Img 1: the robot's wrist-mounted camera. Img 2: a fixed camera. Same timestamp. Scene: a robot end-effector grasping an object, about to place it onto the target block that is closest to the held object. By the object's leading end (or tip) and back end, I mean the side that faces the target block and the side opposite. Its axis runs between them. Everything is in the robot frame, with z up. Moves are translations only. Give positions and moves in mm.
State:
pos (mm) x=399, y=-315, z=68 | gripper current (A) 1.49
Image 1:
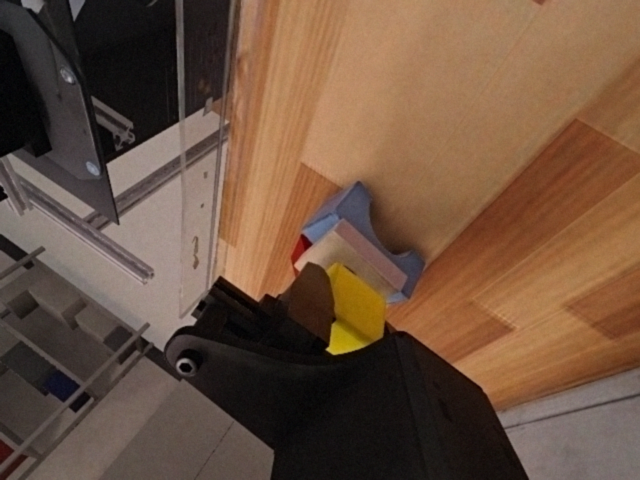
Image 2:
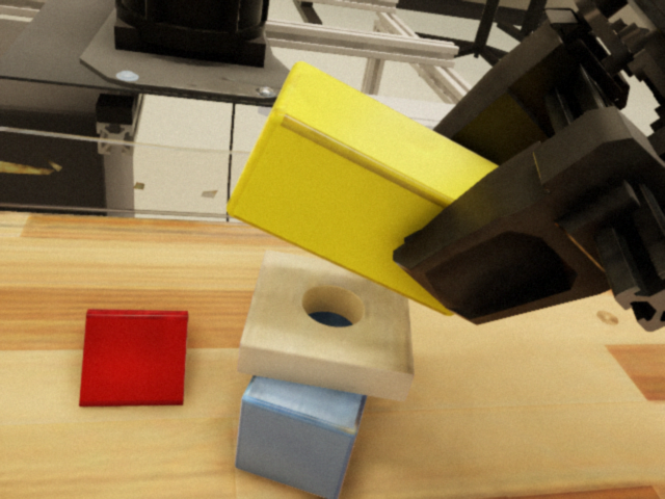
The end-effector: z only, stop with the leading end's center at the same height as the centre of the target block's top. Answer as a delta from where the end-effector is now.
x=0, y=0, z=-24
